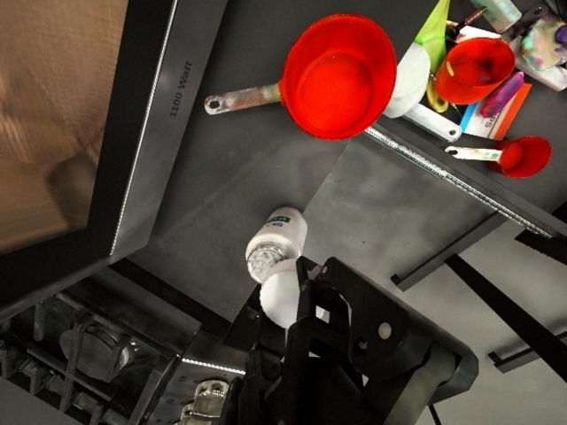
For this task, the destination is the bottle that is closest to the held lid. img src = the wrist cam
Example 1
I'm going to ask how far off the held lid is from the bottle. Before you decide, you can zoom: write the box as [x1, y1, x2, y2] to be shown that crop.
[230, 230, 380, 380]
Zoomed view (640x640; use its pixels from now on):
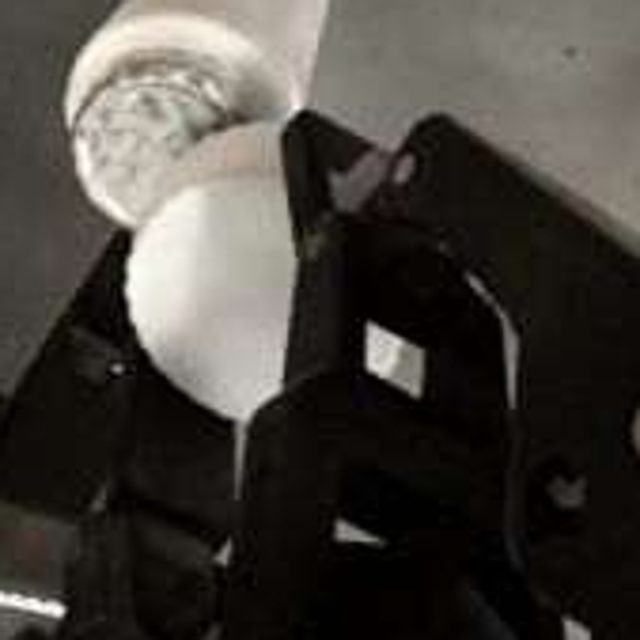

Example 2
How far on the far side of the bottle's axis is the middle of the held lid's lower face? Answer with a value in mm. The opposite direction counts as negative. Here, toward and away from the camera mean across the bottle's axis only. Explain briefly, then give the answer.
Leading end at (276, 245), bottle at (162, 159)
Gap along the axis ≈ 6.4 mm
Pushed straight on, it lands at (280, 224)
Its miss has a component of 19.7 px further from the camera
Scale that way ≈ 4.12 px/mm
Offset = 19.7 / 4.12 = 4.8 mm
Answer: 4.8

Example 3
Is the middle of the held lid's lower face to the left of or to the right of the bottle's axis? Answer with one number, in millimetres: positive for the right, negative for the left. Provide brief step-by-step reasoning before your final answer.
Leading end at (276, 245), bottle at (162, 159)
Gap along the axis ≈ 6.4 mm
Pushed straight on, it lands at (280, 224)
Its miss has a component of 132.5 px to the right
Scale that way ≈ 4.94 px/mm
Offset = 132.5 / 4.94 = 26.8 mm
Answer: 26.8

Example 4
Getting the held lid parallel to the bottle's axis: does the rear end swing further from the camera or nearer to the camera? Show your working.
If it were straight, the held lid would be seen about 39° from end-on
It's seen about 32° from end-on
Its rear end leans 39 - 32 = 7° nearer to the camera, so its leading end points further from the camera
Answer: Further
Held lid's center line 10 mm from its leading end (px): (268, 274)
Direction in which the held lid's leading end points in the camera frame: [0.19, -0.18, 0.97]
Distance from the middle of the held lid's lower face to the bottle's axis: 27.3 mm
